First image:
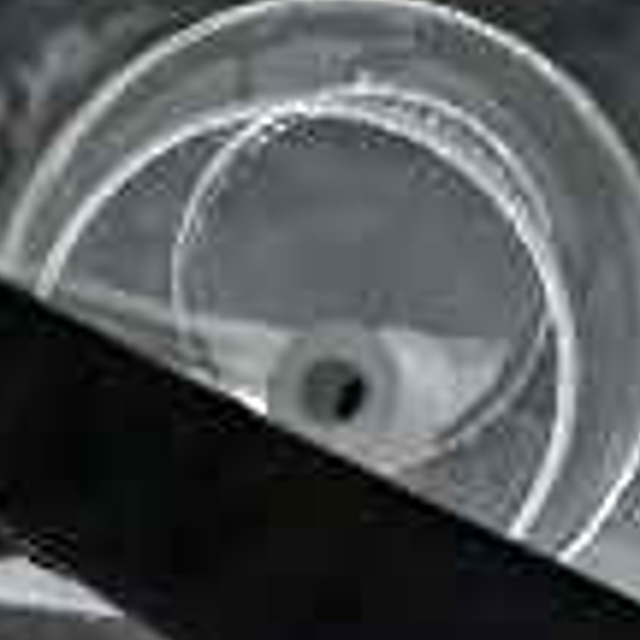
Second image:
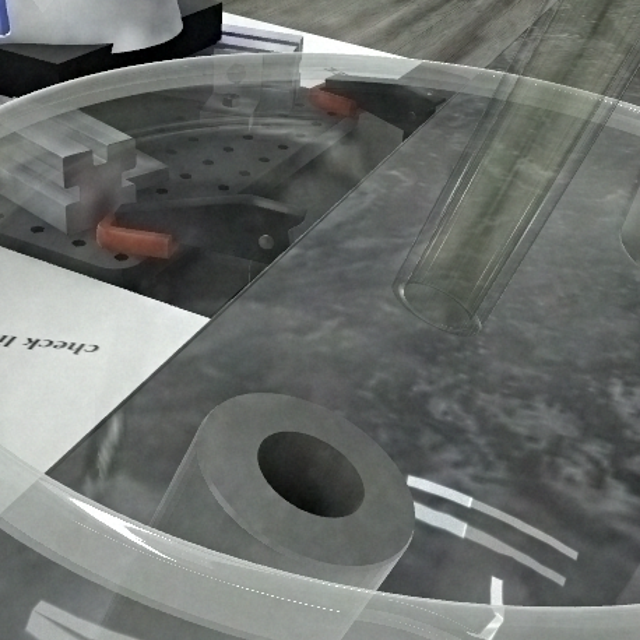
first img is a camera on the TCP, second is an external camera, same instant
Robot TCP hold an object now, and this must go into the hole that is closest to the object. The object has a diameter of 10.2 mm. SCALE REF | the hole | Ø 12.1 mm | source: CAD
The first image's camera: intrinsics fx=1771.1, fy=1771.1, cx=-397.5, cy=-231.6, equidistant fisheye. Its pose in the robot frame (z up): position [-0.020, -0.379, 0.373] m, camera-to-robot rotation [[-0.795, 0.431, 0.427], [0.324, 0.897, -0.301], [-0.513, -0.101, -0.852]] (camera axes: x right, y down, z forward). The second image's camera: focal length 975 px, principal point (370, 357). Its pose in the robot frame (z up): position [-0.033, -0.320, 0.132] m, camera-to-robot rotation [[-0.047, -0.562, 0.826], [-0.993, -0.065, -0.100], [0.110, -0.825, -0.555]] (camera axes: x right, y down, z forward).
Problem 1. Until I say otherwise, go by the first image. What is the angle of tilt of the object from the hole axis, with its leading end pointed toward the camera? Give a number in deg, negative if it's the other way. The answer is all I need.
1
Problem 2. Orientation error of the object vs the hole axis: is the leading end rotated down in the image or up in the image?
up
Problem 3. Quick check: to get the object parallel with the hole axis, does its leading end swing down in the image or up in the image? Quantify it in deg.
down, 3 degrees
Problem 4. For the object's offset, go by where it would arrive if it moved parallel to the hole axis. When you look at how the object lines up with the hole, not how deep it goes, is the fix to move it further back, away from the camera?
No
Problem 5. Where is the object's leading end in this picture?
(252, 366)
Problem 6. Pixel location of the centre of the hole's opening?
(332, 390)
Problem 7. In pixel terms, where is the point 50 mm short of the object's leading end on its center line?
(141, 336)
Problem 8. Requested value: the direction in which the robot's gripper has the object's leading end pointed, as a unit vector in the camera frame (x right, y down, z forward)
[0.62, 0.37, 0.69]
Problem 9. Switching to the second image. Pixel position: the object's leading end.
(435, 307)
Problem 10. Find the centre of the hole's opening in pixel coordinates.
(311, 472)
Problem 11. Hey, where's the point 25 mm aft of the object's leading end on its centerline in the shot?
(563, 83)
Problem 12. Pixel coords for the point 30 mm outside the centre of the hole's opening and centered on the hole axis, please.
(457, 236)
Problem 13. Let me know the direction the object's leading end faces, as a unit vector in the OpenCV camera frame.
[-0.43, 0.78, 0.46]
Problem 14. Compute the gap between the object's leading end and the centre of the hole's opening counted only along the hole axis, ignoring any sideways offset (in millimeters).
19.0 mm
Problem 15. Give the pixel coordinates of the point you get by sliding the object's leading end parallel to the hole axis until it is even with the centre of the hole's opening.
(352, 439)
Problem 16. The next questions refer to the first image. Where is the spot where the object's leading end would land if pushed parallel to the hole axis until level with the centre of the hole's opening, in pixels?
(282, 379)
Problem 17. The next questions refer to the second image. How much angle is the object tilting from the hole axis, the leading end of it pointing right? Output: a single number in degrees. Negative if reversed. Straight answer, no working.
2
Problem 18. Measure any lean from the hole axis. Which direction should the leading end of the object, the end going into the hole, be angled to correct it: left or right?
left
